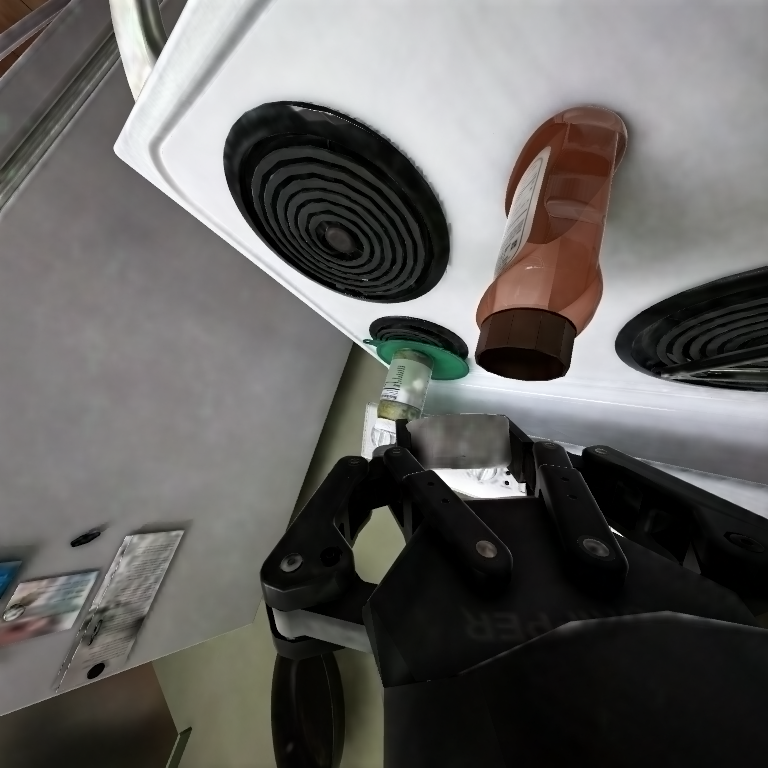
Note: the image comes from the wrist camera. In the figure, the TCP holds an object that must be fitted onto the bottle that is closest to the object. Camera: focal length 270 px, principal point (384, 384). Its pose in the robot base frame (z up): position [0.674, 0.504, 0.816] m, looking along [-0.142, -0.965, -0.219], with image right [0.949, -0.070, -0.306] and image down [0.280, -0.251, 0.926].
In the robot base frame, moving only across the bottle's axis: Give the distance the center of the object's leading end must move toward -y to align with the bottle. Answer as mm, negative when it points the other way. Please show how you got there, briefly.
Move to the right ≈ 25.0 mm, along [0.97, 0.22, 0.00]
Move away from the viewer ≈ 1.3 mm, along [0.22, -0.97, 0.00]
y: 25.0 × 0.22 + 1.3 × -0.97 = 4.2 mm
Answer: -4.2
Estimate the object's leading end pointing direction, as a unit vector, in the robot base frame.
[-0.33, -0.06, -0.94]
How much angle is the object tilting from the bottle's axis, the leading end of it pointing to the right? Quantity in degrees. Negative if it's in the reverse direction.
-19
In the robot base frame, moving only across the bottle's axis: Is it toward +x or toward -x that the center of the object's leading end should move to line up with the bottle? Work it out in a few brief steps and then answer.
Move to the right ≈ 25.0 mm, along [0.97, 0.22, 0.00]
Move away from the viewer ≈ 1.3 mm, along [0.22, -0.97, 0.00]
x: 25.0 × 0.97 + 1.3 × 0.22 = 24.5 mm
Answer: +x
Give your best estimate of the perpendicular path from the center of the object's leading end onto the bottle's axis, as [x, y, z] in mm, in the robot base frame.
[24.7, 4.4, 0.0]
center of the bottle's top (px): (518, 365)
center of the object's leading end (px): (454, 423)
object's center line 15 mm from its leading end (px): (457, 451)
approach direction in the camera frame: [0.31, -0.93, 0.22]
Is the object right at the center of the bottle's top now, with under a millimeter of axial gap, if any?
no
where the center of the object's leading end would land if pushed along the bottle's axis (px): (472, 356)
